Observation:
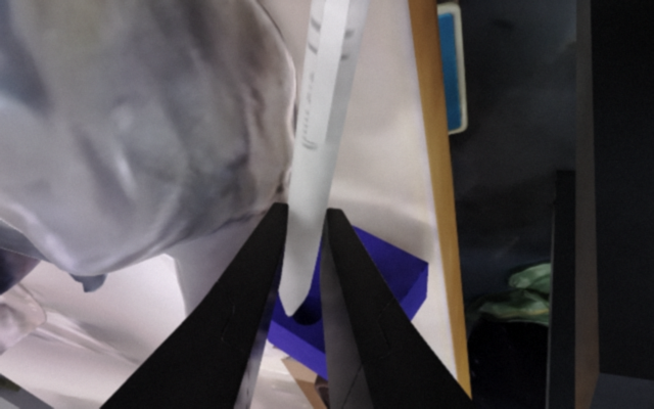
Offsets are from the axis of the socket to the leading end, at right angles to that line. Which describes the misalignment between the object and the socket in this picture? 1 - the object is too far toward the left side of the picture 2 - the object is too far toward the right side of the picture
1

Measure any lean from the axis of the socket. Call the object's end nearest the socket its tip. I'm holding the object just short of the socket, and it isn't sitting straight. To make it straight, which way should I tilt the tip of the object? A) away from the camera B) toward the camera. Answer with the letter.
B

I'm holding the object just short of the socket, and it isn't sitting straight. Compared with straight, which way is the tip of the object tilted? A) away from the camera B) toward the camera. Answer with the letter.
A

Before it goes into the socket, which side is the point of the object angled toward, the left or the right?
It's angled toward the left.

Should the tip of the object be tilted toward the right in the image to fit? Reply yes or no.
yes

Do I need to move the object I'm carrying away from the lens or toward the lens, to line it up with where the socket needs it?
I need to move it away from the lens.

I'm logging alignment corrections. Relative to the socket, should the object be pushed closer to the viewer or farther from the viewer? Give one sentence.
It should be pushed farther from the viewer.
